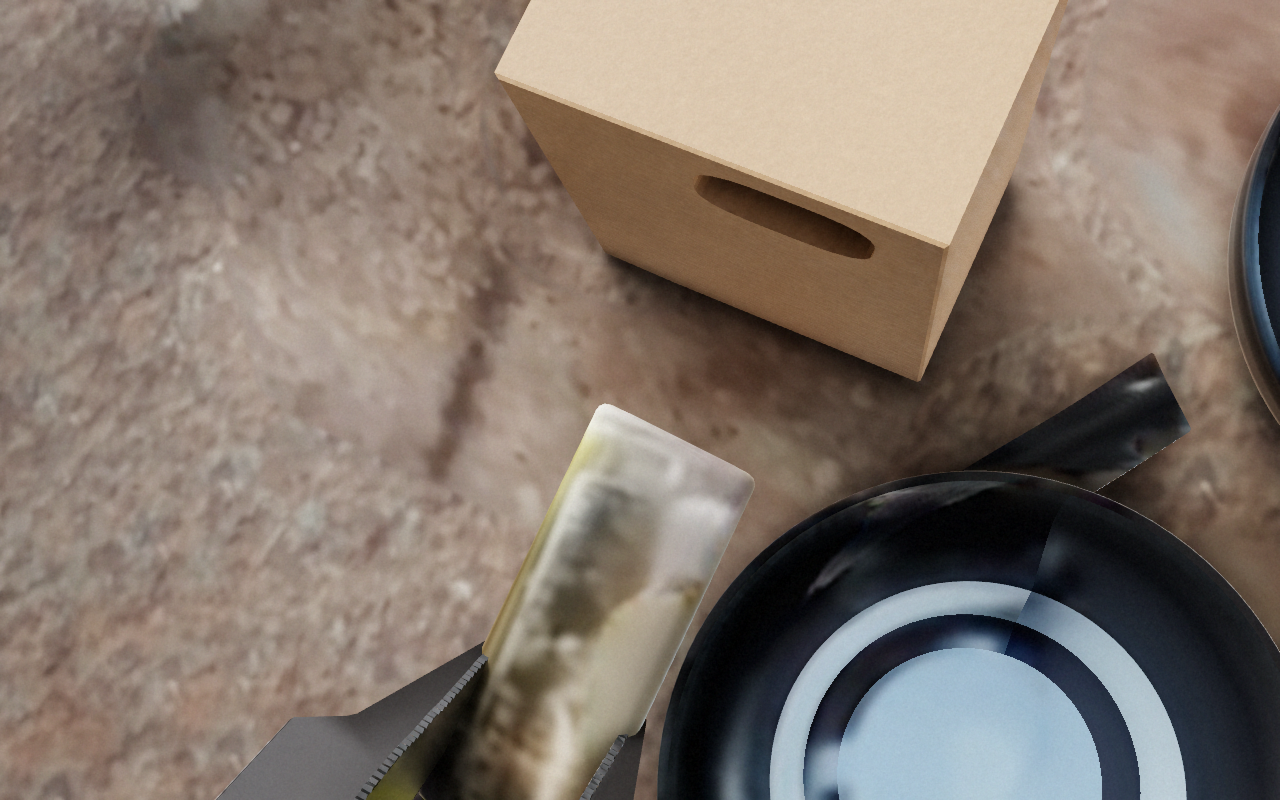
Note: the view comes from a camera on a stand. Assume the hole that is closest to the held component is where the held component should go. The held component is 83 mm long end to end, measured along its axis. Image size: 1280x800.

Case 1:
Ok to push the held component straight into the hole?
No. Tilt the held component's back end 4 degrees toward the viewer, pivoting on its leading end. Then guide it straight in.
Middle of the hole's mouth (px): (781, 217)
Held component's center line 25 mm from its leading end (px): (602, 603)
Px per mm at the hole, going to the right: 7.2
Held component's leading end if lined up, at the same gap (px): (679, 436)
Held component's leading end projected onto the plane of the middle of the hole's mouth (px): (781, 218)
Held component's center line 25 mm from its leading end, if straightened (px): (600, 604)
